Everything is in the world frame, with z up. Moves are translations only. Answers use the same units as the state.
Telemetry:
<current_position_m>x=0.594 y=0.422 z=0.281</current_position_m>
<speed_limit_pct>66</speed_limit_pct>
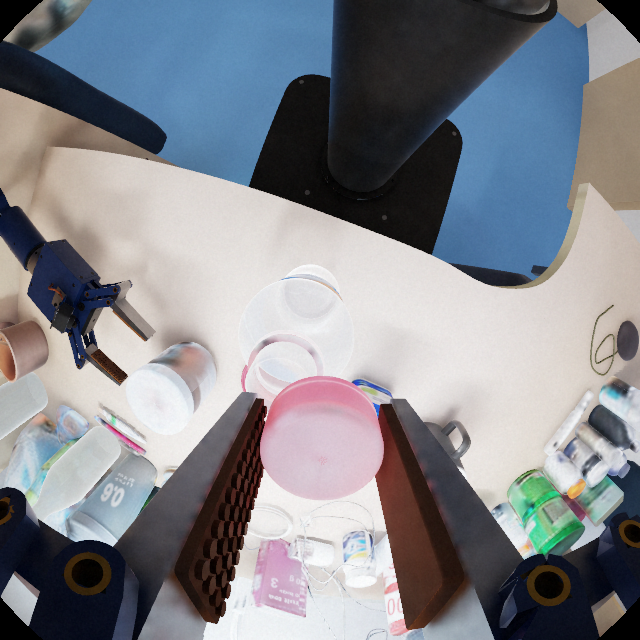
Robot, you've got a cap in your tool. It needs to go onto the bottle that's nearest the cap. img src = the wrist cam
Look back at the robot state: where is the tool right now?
x=0.594 y=0.422 z=0.281
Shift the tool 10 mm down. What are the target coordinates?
x=0.594 y=0.422 z=0.271
